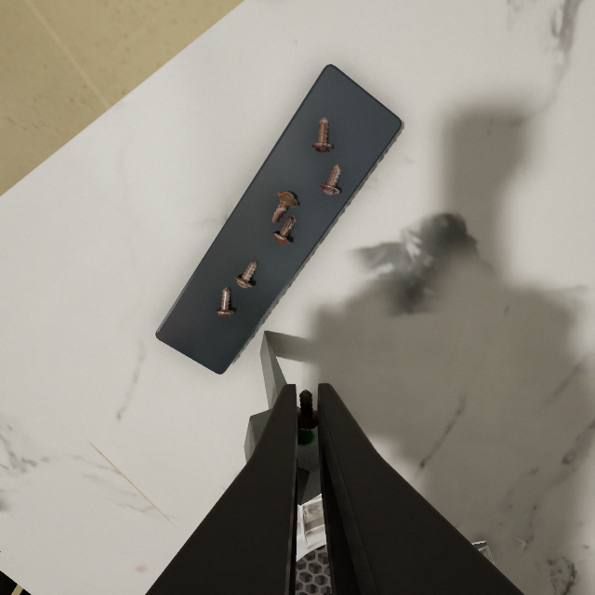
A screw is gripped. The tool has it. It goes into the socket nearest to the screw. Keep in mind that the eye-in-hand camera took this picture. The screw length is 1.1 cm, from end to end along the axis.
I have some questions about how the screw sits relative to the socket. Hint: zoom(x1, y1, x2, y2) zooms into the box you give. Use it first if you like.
zoom(220, 350, 400, 530)
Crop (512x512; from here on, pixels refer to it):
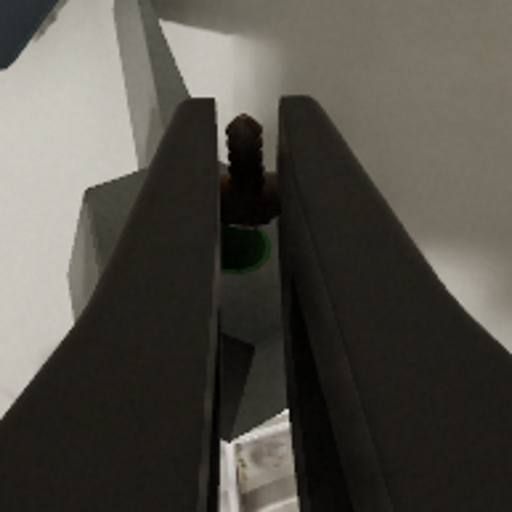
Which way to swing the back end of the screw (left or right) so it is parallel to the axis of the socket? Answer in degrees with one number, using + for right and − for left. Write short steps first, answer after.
Leading end at (248, 211)
10 mm back along its center line: (243, 124)
If it were straight, that would be at (272, 118)
The difference has a component of 26.5 px left
At about 11.5 px/mm, that's 26.5 / 11.5 = 2.3 mm
Its back end leans asin(2.3 / 10) = 13° that way, so its leading end points right
So: 13
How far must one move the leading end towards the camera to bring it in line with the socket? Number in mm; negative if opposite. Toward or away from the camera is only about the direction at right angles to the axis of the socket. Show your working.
Leading end at (248, 211), socket at (220, 238)
Gap along the axis ≈ 10.5 mm
Pushed straight in, it lands at (224, 303)
Its miss has a component of 61.3 px closer to the camera
Scale that way ≈ 6.64 px/mm
Offset = 61.3 / 6.64 = 9.2 mm
So: -9.2
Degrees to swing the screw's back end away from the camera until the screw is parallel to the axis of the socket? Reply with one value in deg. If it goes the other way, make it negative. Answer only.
10
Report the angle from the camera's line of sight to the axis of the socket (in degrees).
53
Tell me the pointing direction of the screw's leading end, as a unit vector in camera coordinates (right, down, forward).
[0.05, 0.89, 0.46]
